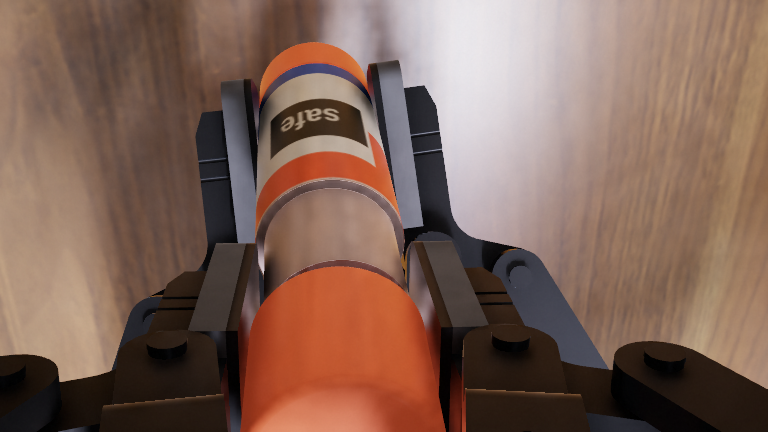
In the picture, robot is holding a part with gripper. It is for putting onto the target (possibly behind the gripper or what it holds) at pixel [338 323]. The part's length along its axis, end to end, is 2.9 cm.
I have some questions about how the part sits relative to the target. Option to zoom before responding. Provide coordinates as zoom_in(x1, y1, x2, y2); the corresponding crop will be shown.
zoom_in(210, 162, 480, 432)
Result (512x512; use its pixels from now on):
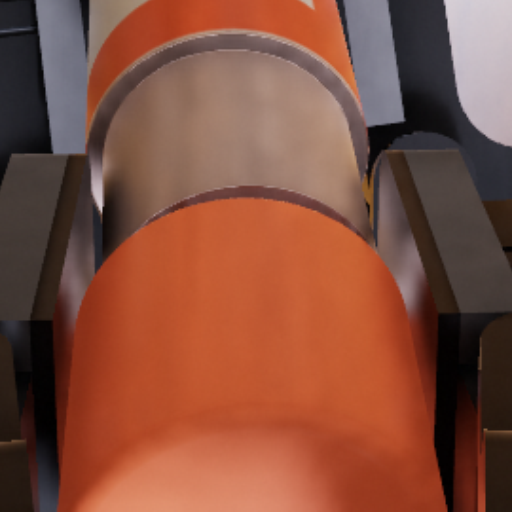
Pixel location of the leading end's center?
(242, 345)
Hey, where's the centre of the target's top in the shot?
(244, 306)
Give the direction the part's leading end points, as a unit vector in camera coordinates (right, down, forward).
[-0.07, -0.42, 0.91]
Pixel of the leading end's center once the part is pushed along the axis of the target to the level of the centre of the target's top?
(238, 299)
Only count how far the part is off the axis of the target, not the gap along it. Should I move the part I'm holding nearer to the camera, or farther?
I should move it farther.
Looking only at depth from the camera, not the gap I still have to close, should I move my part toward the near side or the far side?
Toward the far side.
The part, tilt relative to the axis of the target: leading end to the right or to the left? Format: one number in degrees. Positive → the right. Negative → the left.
1
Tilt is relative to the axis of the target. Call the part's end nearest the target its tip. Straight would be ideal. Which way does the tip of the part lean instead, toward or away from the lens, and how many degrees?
Away from the lens, 5°
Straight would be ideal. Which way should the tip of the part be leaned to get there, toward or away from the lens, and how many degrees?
Toward the lens, 5°
